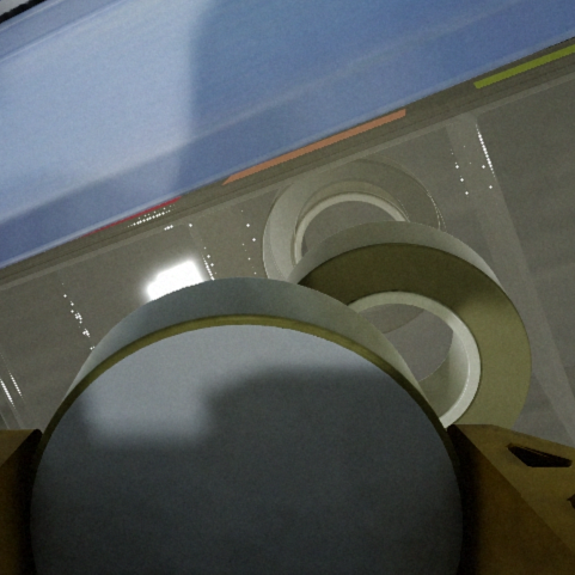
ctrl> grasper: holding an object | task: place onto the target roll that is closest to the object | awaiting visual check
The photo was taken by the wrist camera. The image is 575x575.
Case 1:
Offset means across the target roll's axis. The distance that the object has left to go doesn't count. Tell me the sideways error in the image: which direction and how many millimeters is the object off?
Left, 25.6 mm

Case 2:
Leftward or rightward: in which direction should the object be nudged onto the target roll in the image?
Rightward

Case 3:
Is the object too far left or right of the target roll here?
left

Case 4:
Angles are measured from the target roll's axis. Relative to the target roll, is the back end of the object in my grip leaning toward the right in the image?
Yes

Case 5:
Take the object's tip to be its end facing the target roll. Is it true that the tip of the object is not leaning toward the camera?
Yes

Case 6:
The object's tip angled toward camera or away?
away

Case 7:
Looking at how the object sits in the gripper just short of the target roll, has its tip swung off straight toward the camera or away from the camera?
Its tip has swung 5° away from the camera.

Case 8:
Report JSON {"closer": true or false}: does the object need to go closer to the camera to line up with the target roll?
{"closer": false}

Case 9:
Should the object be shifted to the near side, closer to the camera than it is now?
No
